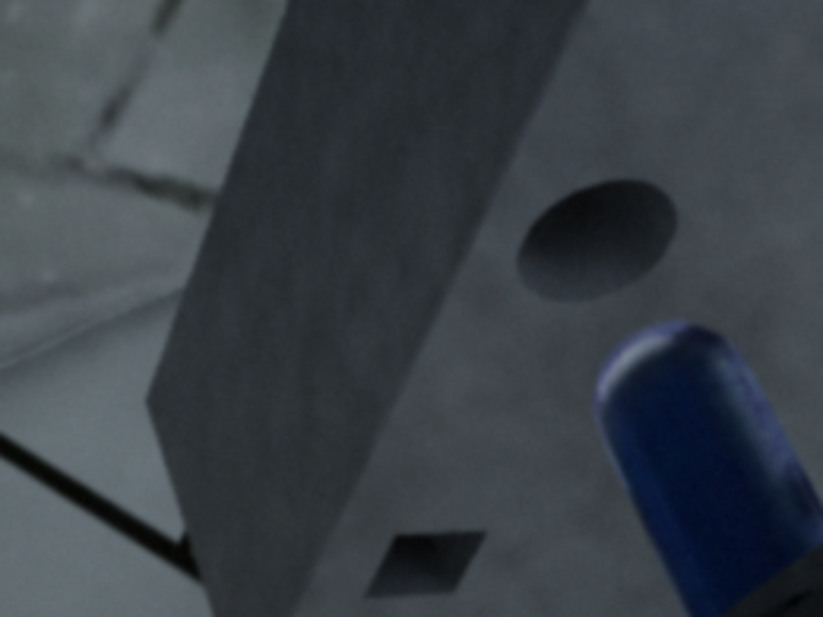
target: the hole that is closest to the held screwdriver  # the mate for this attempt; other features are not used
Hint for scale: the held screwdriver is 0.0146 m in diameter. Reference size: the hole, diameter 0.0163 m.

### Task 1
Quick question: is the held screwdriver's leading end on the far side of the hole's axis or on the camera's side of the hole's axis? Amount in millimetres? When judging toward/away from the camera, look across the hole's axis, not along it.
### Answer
2 mm to the camera's side
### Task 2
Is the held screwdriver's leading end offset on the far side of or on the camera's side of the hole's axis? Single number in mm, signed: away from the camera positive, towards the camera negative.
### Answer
-2
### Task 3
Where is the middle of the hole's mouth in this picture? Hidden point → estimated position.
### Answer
(597, 242)
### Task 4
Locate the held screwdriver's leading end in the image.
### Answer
(651, 353)
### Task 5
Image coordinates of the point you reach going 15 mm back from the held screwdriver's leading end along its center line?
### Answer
(713, 479)
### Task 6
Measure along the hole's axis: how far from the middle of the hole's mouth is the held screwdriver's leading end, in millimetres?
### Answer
16 mm
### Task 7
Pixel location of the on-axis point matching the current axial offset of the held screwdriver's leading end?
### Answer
(658, 365)
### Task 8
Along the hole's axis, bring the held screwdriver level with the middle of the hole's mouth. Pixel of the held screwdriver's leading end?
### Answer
(590, 230)
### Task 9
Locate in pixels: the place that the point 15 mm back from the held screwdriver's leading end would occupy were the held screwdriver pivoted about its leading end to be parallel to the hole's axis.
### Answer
(714, 480)
